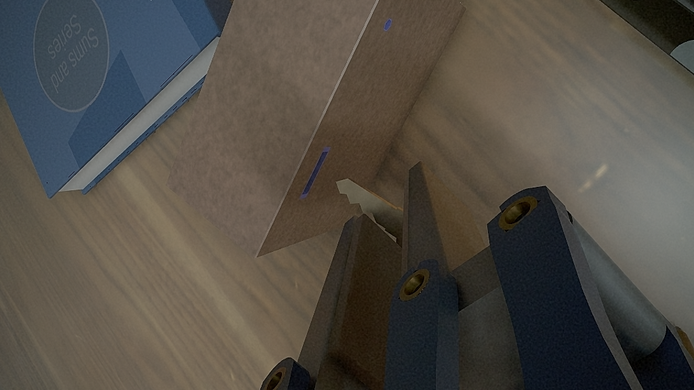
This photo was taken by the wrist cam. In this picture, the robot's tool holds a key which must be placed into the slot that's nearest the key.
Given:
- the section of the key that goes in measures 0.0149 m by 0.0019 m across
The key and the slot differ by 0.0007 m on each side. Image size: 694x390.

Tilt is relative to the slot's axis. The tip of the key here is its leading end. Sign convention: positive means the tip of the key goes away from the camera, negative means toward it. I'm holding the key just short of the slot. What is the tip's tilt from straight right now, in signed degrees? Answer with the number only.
-4
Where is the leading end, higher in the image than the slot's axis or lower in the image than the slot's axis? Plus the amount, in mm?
Higher, 2 mm
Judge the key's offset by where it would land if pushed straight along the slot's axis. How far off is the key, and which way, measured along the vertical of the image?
2 mm toward the top
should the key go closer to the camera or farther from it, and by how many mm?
farther from the camera, 4 mm
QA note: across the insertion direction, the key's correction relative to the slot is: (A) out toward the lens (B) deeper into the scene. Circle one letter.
B
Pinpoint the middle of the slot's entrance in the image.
(314, 173)
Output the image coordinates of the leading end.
(337, 180)
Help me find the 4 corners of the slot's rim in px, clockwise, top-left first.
(322, 151), (327, 151), (307, 193), (302, 194)
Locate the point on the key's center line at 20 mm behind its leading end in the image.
(389, 216)
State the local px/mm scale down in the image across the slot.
3.0
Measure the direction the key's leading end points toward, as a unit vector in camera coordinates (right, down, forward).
[-0.80, -0.54, 0.27]
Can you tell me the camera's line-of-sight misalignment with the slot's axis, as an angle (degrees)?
66 degrees
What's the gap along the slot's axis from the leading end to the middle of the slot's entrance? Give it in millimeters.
10 mm
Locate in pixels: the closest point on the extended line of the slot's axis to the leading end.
(337, 188)
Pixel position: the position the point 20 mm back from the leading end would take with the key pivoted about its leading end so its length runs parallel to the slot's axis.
(388, 216)
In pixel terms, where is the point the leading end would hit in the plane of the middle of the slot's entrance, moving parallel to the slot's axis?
(314, 165)
